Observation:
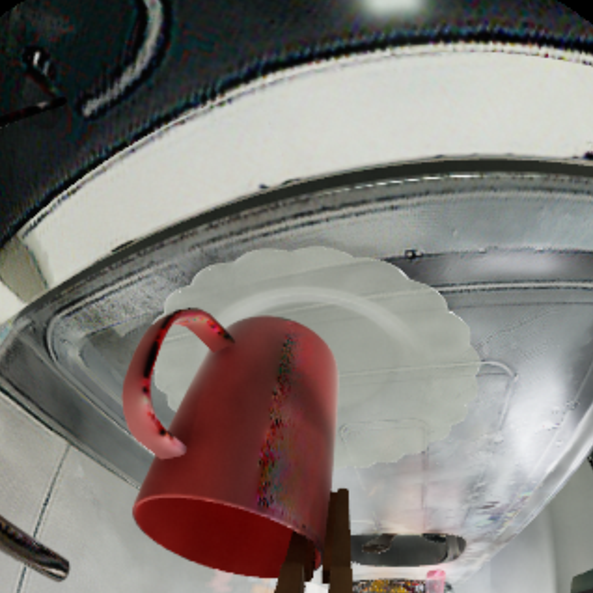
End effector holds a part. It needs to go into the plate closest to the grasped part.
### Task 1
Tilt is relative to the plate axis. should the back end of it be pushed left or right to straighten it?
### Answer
right

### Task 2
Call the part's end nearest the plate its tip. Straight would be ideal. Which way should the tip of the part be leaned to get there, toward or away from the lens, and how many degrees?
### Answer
Toward the lens, 10.2°

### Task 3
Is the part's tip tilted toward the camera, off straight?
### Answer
No.

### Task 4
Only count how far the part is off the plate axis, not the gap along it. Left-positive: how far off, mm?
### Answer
25 mm

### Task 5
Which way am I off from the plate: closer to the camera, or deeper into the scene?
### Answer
Closer to the camera.

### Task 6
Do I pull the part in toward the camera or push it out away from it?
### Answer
Push it out away from the camera, 32 mm.

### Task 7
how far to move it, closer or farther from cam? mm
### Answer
farther, 32 mm
